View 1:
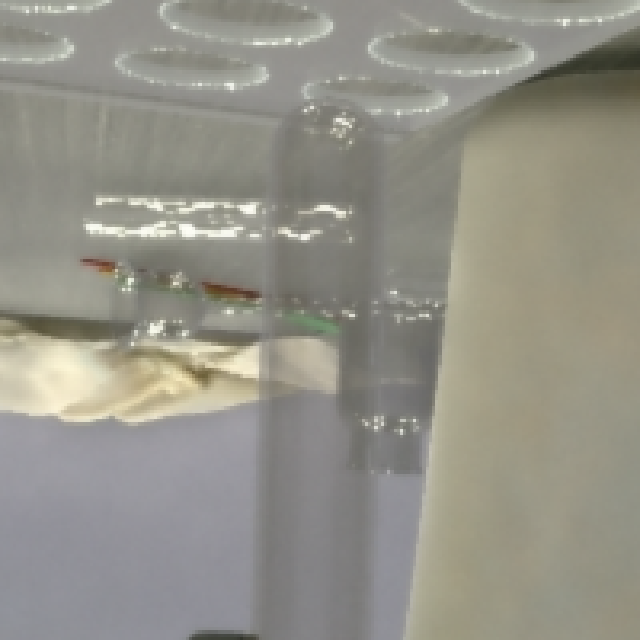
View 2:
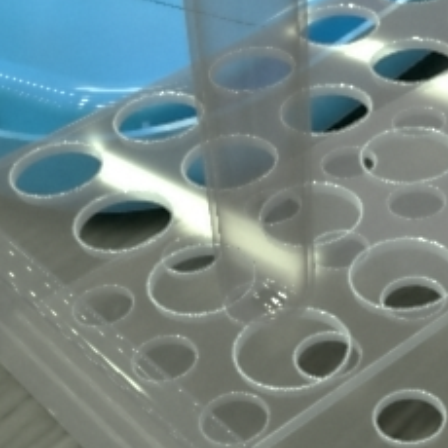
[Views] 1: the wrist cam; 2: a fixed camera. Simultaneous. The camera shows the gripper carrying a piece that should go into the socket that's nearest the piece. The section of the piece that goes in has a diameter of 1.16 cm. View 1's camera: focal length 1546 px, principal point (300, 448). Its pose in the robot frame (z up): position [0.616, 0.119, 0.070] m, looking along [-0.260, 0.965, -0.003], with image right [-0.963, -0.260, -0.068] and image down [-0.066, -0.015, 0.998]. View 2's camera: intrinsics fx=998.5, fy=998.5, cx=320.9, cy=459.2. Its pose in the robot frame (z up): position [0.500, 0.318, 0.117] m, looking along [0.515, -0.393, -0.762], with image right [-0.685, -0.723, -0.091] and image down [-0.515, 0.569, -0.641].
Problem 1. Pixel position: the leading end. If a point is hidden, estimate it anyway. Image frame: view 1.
(330, 100)
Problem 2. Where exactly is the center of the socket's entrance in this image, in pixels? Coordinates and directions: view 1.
(375, 97)
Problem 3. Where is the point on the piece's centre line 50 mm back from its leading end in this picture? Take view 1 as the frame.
(311, 615)
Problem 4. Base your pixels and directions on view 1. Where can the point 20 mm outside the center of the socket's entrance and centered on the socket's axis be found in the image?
(361, 299)
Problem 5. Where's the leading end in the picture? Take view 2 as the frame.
(269, 319)
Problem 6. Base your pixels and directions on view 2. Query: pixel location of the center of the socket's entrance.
(291, 345)
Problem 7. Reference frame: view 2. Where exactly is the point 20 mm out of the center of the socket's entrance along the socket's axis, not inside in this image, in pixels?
(270, 208)
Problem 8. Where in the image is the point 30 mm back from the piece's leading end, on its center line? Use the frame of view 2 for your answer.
(251, 85)
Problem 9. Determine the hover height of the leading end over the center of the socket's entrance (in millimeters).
1.0 mm
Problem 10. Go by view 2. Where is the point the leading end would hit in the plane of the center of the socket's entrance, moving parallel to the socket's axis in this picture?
(270, 325)
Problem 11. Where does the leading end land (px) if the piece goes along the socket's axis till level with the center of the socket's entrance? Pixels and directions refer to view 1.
(331, 89)
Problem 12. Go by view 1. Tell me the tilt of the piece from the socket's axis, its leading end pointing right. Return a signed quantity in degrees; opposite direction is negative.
-2
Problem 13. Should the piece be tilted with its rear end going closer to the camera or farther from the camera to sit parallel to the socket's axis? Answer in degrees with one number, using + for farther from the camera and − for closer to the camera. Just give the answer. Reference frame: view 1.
5
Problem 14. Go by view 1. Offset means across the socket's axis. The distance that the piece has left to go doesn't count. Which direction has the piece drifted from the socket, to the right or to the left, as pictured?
It has drifted to the left.
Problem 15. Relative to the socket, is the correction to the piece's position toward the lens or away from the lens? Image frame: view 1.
Away from the lens
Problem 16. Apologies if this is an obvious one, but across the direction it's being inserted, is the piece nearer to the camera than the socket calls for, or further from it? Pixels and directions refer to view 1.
nearer
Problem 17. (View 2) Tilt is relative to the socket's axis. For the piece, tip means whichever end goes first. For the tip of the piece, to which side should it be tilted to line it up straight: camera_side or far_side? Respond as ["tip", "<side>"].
["tip", "far_side"]
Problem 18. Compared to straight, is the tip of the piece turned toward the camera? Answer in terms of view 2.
Yes
